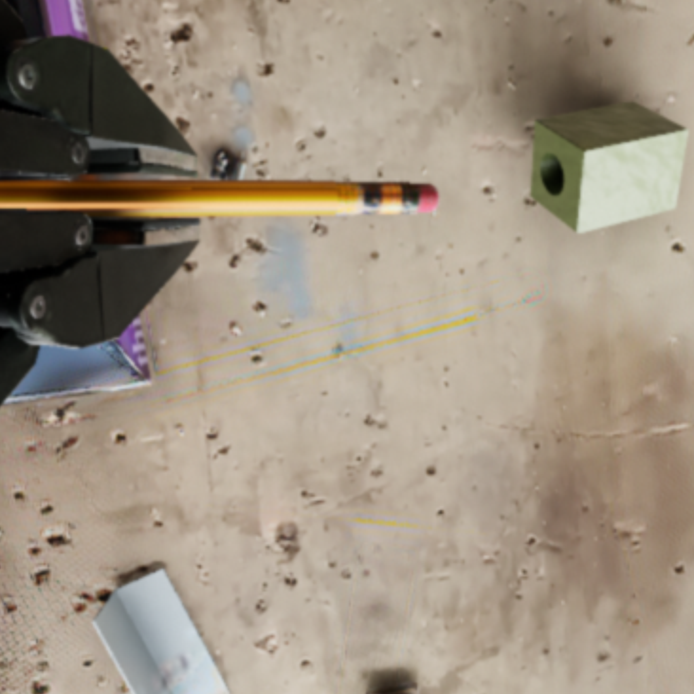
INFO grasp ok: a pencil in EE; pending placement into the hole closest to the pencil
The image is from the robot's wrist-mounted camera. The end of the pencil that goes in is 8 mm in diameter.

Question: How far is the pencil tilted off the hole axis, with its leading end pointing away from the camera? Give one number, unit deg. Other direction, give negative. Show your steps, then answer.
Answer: If it were straight, the pencil would be seen about 68° from end-on
It's seen about 70° from end-on
Its tail end leans 70 - 68 = 2° further from the camera, so its leading end points nearer to the camera
Answer: -2

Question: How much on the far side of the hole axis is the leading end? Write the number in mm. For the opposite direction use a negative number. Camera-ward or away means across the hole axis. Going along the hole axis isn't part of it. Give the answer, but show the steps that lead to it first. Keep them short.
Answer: Leading end at x=437, y=197, hole at x=551, y=174
Gap along the axis ≈ 33.5 mm
Pushed straight in, it lands at x=552, y=172
Its miss has a component of 0.6 px nearer to the camera
Scale that way ≈ 1.94 px/mm
Offset = 0.6 / 1.94 = 0.3 mm
Answer: -0.3

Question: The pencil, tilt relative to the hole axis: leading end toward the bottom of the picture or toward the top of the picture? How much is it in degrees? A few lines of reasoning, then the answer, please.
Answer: Leading end at x=437, y=197
50 mm back along its center line: x=230, y=198
If it were straight, that would be at x=237, y=241
The difference has a component of 44.4 px toward the top of the picture
At about 4.45 px/mm, that's 44.4 / 4.45 = 10.0 mm
Its tail end leans asin(10.0 / 50) = 12° that way, so its leading end points toward the bottom of the picture
Answer: 12 degrees down

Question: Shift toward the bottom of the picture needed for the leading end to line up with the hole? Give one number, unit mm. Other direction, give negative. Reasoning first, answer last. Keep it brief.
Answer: Leading end at x=437, y=197, hole at x=551, y=174
Gap along the axis ≈ 33.5 mm
Pushed straight in, it lands at x=552, y=172
Its miss has a component of 1.3 px toward the top of the picture
Scale that way ≈ 3.78 px/mm
Offset = 1.3 / 3.78 = 0.3 mm
Answer: 0.3
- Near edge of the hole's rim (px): x=563, y=171
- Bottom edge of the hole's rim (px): x=556, y=195
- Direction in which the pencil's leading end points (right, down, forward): [0.94, -0.03, 0.35]
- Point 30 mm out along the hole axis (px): x=450, y=196
